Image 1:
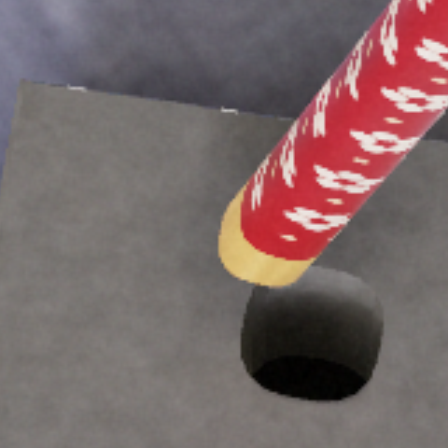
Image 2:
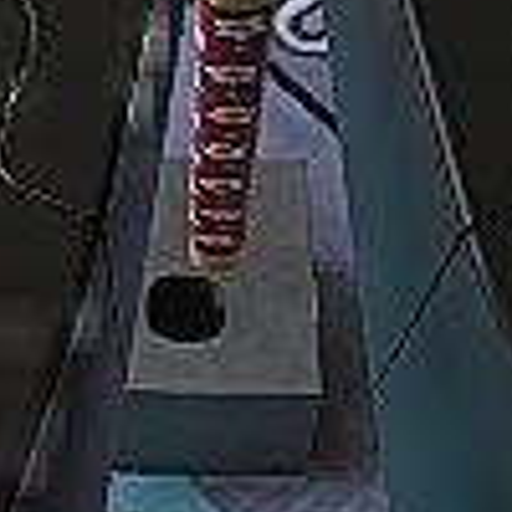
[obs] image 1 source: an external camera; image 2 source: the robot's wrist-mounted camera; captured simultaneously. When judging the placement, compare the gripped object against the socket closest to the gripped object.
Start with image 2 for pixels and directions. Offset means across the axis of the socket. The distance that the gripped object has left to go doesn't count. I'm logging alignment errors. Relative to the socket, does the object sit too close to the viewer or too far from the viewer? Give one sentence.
It sits too far from the viewer.
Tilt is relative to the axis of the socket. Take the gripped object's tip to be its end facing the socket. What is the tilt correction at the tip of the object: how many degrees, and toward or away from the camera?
12° toward the camera
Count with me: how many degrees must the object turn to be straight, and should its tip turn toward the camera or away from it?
12 degrees, toward the camera.
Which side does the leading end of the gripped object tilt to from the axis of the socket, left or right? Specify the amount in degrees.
0°
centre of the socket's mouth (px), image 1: (312, 333)
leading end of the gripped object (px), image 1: (262, 243)
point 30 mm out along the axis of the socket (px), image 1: (319, 215)
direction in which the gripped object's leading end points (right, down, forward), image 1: [-0.24, 0.31, 0.92]
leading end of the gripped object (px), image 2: (216, 250)
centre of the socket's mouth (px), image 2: (185, 307)
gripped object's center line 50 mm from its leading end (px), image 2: (227, 115)
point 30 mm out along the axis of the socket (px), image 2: (191, 200)
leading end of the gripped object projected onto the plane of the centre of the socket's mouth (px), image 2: (214, 279)
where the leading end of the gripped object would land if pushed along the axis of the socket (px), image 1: (260, 277)
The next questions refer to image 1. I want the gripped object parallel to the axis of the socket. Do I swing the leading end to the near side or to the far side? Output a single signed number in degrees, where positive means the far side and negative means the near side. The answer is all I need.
-2
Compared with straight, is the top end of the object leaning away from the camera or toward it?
Toward
